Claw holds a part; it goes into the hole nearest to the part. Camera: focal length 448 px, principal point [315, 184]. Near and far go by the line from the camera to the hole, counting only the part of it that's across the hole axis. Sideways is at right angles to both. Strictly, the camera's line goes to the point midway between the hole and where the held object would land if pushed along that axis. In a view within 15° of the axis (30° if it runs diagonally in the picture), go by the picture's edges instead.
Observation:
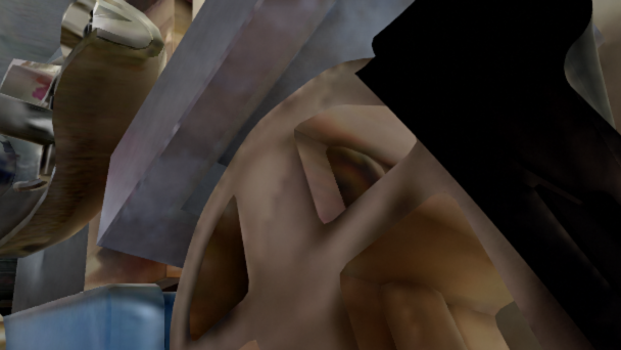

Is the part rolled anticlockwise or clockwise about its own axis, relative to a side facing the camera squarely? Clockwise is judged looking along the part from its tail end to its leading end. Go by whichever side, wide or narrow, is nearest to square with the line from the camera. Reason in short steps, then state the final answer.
Across its leading end, its midline runs from [297, 193] to [363, 128]
Square to the camera, that would run from [280, 179] to [376, 144]
So it's rolled about 34° anticlockwise
Final answer: anticlockwise
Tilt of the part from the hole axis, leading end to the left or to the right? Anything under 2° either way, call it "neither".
right
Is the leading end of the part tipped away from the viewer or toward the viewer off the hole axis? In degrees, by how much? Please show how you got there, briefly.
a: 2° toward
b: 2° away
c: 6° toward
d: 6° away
If it were straight, the part would be seen about 41° from end-on
It's seen about 47° from end-on
Its tail end leans 47 - 41 = 6° away from the viewer, so its leading end points toward the viewer
Final answer: c
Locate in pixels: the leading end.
[328, 162]
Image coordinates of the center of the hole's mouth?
[344, 136]
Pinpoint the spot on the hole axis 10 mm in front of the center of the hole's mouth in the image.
[359, 169]
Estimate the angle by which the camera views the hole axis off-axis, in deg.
39°
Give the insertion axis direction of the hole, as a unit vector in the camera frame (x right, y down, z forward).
[-0.23, -0.64, 0.73]
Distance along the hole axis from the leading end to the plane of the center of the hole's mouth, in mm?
5.6 mm
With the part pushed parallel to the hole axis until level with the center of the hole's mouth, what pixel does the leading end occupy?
[321, 144]
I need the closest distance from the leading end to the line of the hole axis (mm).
4.7 mm
